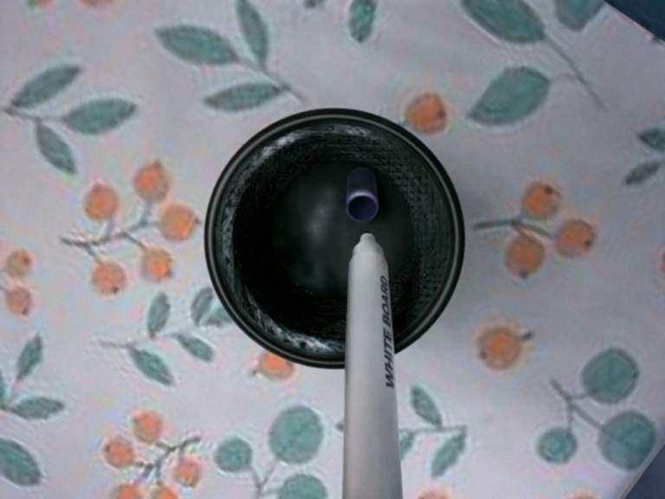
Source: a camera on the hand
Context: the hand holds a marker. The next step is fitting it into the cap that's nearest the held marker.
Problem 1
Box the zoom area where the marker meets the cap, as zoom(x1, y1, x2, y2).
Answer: zoom(290, 160, 410, 280)
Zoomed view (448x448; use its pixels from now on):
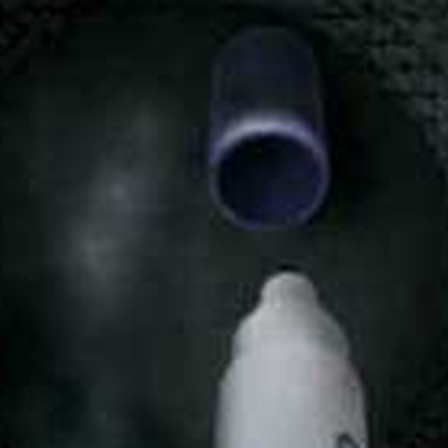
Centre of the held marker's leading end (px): x=287, y=268
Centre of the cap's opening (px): x=268, y=180
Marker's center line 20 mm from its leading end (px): x=289, y=365
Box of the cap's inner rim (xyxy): [217, 136, 319, 224]
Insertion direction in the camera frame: [0.04, -0.60, 0.80]
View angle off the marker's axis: 32 degrees
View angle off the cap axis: 32 degrees
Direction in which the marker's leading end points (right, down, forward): [0.05, -0.56, 0.82]
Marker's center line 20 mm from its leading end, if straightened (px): x=292, y=372
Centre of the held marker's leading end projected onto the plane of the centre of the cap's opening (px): x=283, y=168
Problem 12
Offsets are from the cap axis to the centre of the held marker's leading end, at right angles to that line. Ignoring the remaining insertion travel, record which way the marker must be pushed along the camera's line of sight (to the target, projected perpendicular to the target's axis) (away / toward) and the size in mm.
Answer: Away, 1.8 mm
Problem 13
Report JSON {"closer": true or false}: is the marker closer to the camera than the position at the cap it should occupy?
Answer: {"closer": true}
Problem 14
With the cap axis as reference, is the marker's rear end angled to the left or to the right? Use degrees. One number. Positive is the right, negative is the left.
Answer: -1
